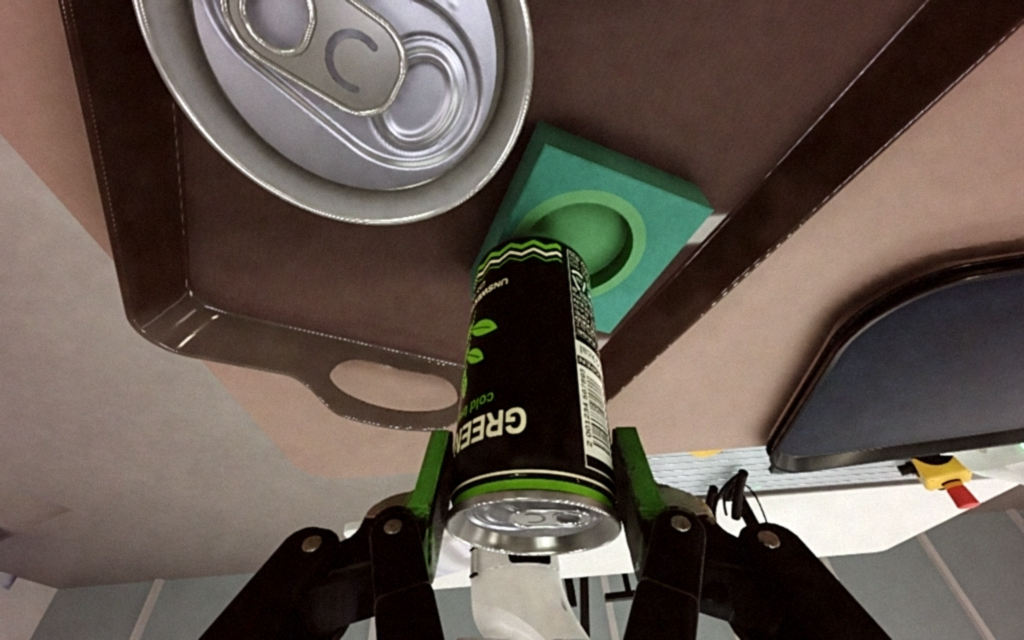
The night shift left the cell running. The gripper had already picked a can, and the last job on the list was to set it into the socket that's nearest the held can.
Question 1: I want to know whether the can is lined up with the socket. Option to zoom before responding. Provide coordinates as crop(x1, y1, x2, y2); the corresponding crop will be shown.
crop(190, 100, 700, 610)
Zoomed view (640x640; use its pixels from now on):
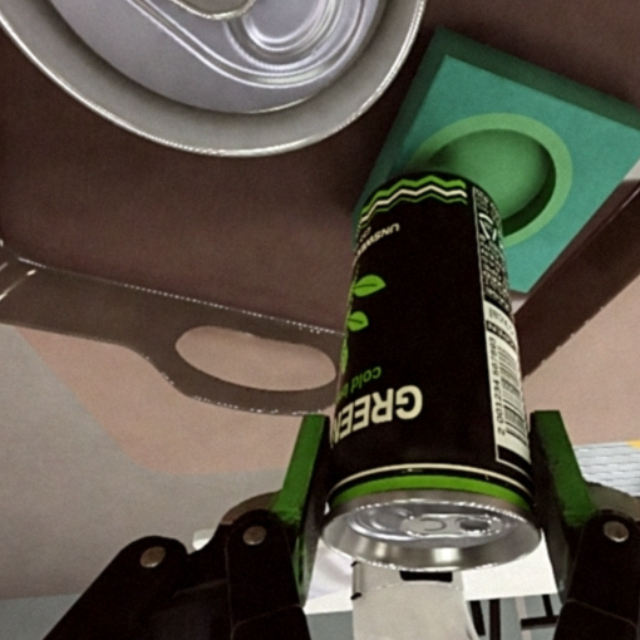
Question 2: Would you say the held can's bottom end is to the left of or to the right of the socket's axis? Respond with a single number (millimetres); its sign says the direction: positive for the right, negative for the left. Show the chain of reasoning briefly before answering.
Leading end at (429, 211), socket at (485, 190)
Gap along the axis ≈ 4.8 mm
Pushed straight in, it lands at (427, 203)
Its miss has a component of 58.6 px to the left
Scale that way ≈ 2.6 px/mm
Offset = 58.6 / 2.6 = 22.5 mm
Final answer: -22.5
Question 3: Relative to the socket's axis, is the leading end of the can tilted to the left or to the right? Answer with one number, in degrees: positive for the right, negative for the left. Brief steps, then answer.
Leading end at (429, 211)
50 mm back along its center line: (429, 313)
If it were straight, that would be at (444, 311)
The difference has a component of 15.2 px to the left
At about 3.09 px/mm, that's 15.2 / 3.09 = 4.9 mm
Its back end leans asin(4.9 / 50) = 6° that way, so its leading end points to the right
Final answer: 6
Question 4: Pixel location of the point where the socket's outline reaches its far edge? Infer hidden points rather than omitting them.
(493, 240)
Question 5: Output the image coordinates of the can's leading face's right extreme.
(485, 202)
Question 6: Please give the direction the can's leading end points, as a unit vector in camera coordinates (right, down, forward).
[0.03, -0.74, 0.67]
